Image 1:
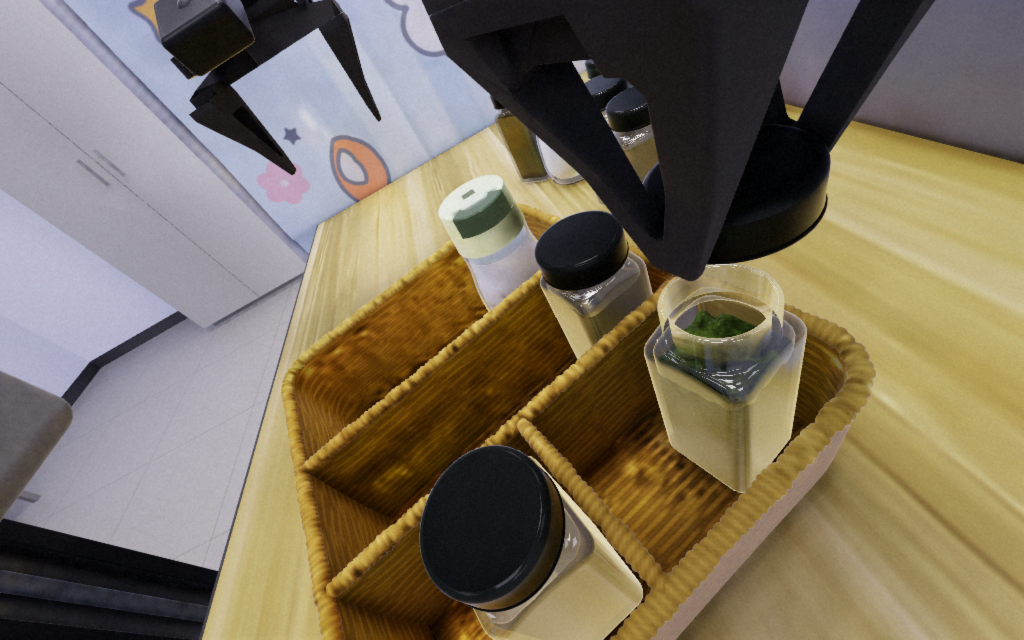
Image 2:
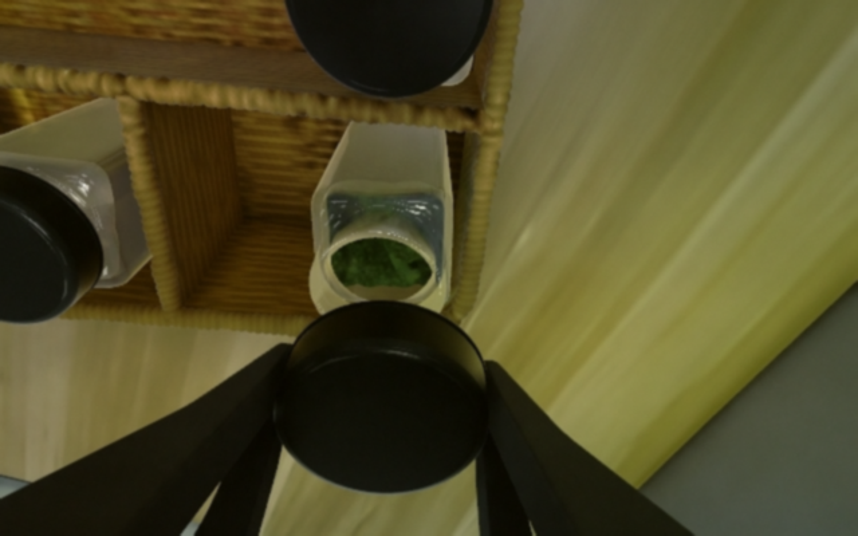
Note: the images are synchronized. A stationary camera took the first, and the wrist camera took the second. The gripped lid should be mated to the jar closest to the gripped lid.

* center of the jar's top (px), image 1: (716, 299)
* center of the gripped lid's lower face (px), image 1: (727, 211)
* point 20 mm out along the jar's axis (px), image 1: (712, 254)
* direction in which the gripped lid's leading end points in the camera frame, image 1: [0.40, 0.64, 0.65]
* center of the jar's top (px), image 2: (377, 291)
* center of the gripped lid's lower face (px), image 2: (386, 381)
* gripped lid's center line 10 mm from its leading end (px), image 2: (382, 416)
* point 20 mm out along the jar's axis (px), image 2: (369, 337)
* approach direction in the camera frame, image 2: [0.01, -0.51, 0.86]
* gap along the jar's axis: 32.5 mm
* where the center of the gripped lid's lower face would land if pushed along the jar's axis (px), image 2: (396, 297)
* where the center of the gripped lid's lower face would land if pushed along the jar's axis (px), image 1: (731, 291)
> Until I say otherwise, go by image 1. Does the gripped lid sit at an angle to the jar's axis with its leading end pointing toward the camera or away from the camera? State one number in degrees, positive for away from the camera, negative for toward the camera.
0.0
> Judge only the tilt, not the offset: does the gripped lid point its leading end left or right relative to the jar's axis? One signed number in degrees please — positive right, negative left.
0.2
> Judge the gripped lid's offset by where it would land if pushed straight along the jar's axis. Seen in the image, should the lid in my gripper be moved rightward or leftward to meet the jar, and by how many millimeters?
Leftward, 4.6 mm
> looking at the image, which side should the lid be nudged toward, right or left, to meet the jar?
left
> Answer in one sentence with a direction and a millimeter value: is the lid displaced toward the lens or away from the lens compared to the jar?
It is displaced 2.9 mm away from the lens.
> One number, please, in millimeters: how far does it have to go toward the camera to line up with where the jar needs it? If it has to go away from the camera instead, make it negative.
+2.9 mm
